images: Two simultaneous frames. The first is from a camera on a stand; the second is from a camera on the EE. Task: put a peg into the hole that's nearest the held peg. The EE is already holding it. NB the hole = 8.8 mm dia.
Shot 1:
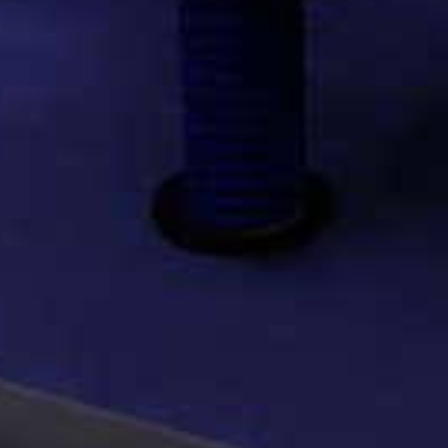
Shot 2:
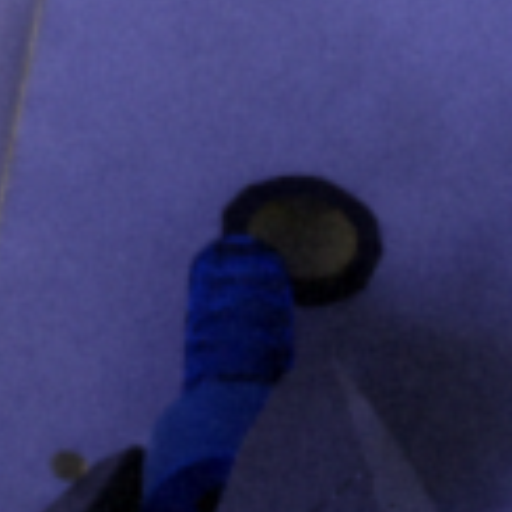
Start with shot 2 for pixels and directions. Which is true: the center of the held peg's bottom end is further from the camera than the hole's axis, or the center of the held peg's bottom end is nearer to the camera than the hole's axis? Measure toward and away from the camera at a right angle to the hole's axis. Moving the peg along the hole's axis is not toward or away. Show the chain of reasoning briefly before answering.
Shot 2: leading end at x=241, y=278, hole at x=301, y=241
Shot 1: leading end at x=245, y=201, hole at x=241, y=205
Let g be the gap along the axis, d the offset away from shot 2's camera, and s the offset to the right in shot 2
s ≈ -4.2 mm
In shot 2 it looks 3.5 mm out along the axis: 0.6 g + 0.8 d + 0.01 s = 3.5
In shot 1 it looks 0.3 mm out along the axis: 0.84 g - 0.2 d + 0.51 s = 0.3
Solving: g = 3.4 mm, d = 1.9 mm
Answer: further
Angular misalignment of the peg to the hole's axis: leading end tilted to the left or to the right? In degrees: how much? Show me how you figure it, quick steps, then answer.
Leading end at x=241, y=278
20 mm back along its center line: x=236, y=446
If it were straight, that would be at x=212, y=449
The difference has a component of 24.2 px to the right
At about 14.04 px/mm, that's 24.2 / 14.04 = 1.7 mm
Its back end leans asin(1.7 / 20) = 5° that way, so its leading end points to the left
Answer: 5 degrees left
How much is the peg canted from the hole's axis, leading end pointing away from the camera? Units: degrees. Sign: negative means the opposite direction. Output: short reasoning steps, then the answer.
If it were straight, the peg would be seen about 38° from end-on
It's seen about 36° from end-on
Its back end leans 38 - 36 = 2° nearer to the camera, so its leading end points further from the camera
Answer: 2
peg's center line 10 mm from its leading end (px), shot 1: x=242, y=66
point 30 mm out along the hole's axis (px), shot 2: x=265, y=503
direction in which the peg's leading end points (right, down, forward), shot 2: [0.04, -0.46, 0.89]
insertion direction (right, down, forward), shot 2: [0.13, -0.47, 0.87]
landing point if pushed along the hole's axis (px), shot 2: x=245, y=252
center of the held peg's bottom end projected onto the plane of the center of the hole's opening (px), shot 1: x=246, y=242
